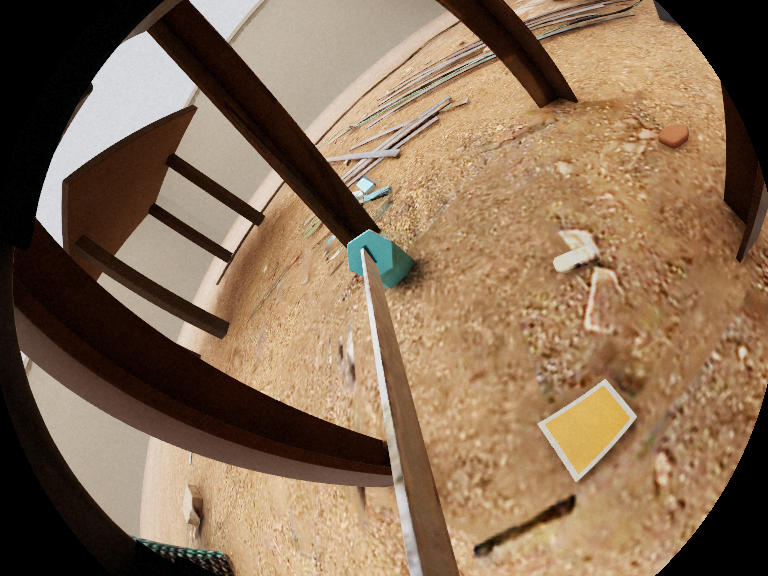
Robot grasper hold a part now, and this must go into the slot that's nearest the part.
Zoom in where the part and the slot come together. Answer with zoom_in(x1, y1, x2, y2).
zoom_in(310, 220, 410, 320)
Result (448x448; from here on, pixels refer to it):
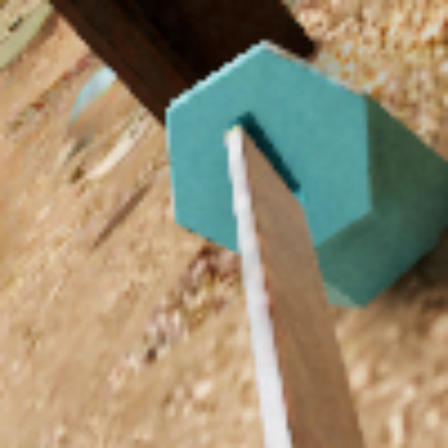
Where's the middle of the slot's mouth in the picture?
x=269, y=161
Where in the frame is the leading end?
x=265, y=171
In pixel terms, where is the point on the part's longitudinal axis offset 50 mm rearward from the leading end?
x=291, y=302
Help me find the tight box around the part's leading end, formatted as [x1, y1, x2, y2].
[224, 123, 304, 218]
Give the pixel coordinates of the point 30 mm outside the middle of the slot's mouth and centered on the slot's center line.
x=265, y=190
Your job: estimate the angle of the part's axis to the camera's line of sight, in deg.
20°
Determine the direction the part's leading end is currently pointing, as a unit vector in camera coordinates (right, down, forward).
[-0.12, -0.44, 0.89]
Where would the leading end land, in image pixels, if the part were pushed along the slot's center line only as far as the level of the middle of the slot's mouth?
x=268, y=146
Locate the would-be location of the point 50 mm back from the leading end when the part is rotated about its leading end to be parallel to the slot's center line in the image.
x=255, y=237
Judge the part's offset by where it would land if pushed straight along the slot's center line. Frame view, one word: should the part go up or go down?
down
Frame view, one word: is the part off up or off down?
up
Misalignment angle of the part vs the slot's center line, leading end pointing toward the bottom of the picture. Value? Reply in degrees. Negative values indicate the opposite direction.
-10
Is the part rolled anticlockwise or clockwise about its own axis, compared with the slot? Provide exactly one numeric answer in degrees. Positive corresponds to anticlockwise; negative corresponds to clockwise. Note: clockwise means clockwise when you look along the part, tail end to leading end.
2
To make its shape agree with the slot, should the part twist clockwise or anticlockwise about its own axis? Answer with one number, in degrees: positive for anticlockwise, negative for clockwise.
-2
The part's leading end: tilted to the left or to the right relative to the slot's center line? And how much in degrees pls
left, 5°
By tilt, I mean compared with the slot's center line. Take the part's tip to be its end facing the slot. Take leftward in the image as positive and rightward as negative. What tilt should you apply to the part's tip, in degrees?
-5°
